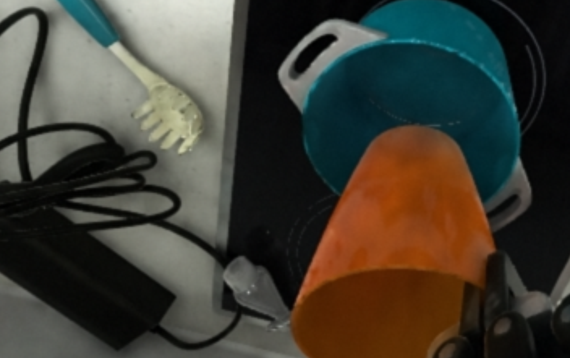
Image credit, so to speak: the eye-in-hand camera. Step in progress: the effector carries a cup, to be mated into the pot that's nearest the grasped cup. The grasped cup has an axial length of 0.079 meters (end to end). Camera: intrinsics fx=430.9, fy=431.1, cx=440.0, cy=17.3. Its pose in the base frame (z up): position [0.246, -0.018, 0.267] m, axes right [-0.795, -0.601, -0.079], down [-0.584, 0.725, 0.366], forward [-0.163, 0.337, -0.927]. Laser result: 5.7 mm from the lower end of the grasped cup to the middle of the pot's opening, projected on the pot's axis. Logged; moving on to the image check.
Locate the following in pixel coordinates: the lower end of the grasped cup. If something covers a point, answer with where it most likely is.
(414, 161)
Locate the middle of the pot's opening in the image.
(409, 139)
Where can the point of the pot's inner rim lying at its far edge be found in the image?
(392, 218)
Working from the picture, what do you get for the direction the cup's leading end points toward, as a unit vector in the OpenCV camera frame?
[0.00, -0.47, 0.88]
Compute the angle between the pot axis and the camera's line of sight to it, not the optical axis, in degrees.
38 degrees
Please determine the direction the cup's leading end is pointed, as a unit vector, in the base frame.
[0.13, -0.05, -0.99]
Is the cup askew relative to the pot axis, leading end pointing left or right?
left
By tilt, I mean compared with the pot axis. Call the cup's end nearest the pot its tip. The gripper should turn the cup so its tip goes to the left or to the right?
So the tip goes to the right.
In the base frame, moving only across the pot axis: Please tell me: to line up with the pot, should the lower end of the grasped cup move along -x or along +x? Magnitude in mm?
+x, 8.2 mm
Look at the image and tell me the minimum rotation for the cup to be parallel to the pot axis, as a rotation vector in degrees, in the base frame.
[3, 7, 0]
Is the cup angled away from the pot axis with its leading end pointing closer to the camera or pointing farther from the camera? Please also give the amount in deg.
closer, 6 degrees
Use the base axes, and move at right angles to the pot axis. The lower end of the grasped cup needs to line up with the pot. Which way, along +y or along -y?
-y
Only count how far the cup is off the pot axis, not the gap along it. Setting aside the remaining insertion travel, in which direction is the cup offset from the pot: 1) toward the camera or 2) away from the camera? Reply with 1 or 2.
2
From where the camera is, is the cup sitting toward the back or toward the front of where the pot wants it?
back
